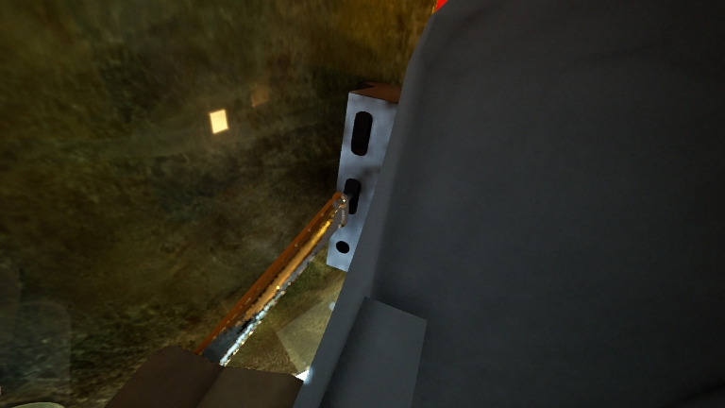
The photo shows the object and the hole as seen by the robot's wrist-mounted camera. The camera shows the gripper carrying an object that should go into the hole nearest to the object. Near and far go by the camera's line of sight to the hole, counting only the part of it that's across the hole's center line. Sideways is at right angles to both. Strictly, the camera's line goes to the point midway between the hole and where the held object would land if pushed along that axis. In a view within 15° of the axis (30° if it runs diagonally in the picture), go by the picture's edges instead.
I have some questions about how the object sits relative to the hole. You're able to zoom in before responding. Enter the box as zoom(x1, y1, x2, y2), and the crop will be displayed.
zoom(190, 130, 390, 330)
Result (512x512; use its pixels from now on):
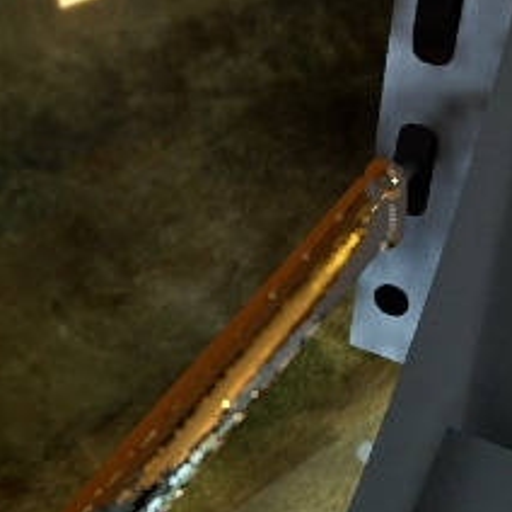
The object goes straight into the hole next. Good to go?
Not yet. Swing the object's back end 14° nearer to the camera, pivoting on its leading end. Turn it 2° clockwise, as seen from its back end. Then guide it straight in.
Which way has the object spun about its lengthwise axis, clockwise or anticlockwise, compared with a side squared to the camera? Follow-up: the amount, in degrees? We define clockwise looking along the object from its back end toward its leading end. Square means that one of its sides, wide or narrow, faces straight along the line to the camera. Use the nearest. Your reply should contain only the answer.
anticlockwise, 30°
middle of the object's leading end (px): (393, 194)
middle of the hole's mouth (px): (412, 170)
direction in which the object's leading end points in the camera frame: [0.43, -0.55, 0.72]
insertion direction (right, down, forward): [0.30, -0.41, 0.86]
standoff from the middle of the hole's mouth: 12.5 mm
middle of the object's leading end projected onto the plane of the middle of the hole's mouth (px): (413, 170)
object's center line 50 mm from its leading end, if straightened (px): (267, 340)
